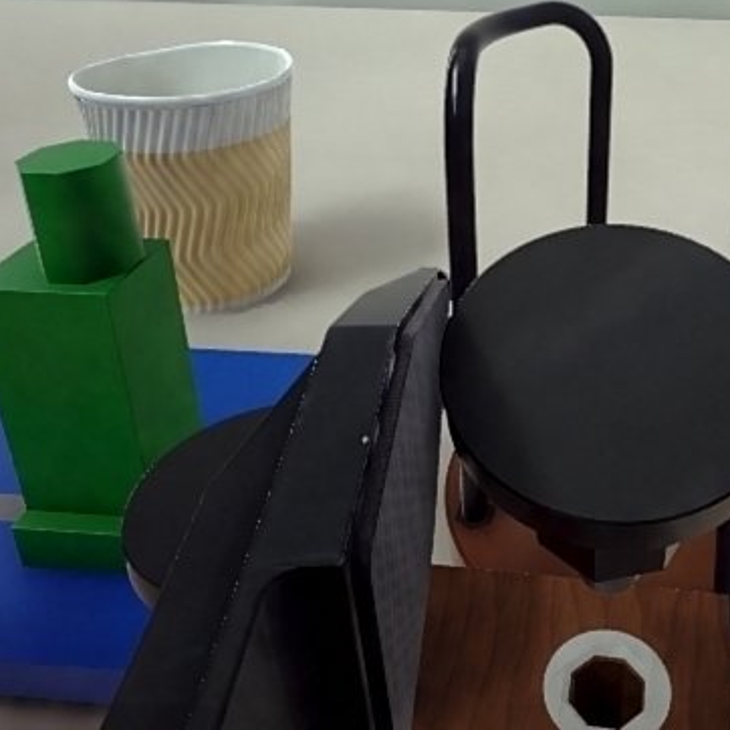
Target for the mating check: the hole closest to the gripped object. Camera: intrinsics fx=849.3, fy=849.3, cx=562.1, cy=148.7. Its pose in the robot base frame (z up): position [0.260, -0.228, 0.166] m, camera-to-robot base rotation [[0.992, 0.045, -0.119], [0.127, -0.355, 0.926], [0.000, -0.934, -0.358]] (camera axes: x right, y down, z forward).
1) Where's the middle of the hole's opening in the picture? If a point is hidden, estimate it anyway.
(607, 686)

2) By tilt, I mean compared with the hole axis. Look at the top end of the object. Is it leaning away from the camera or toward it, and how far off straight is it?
Toward the camera, 20 degrees

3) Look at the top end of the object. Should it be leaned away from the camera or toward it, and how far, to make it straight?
Away from the camera, 20 degrees

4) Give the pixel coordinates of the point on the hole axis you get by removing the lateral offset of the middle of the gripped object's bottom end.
(609, 605)

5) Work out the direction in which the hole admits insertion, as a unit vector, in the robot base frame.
[0.00, 0.00, -1.00]

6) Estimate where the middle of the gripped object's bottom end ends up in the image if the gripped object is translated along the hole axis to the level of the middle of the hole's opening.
(606, 651)

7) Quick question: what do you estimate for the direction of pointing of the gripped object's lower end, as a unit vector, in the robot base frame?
[-0.02, 0.34, -0.94]

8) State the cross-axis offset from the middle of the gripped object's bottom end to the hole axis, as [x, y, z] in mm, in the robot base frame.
[0.6, -6.1, 0.0]

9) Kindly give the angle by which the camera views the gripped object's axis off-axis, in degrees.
23 degrees

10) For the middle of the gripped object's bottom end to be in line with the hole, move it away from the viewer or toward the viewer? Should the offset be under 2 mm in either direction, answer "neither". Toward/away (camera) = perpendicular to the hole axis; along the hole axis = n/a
toward

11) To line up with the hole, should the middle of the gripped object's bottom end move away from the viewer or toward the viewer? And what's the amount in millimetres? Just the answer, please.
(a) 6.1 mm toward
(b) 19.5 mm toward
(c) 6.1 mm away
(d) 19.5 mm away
a

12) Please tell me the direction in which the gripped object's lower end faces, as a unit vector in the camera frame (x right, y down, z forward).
[0.02, 0.76, 0.65]

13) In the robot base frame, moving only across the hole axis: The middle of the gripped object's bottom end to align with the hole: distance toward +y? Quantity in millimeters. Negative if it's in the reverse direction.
-6.1

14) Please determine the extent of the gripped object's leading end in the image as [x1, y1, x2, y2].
[582, 545, 634, 599]

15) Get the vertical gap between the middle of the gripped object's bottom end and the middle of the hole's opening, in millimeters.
17.4 mm
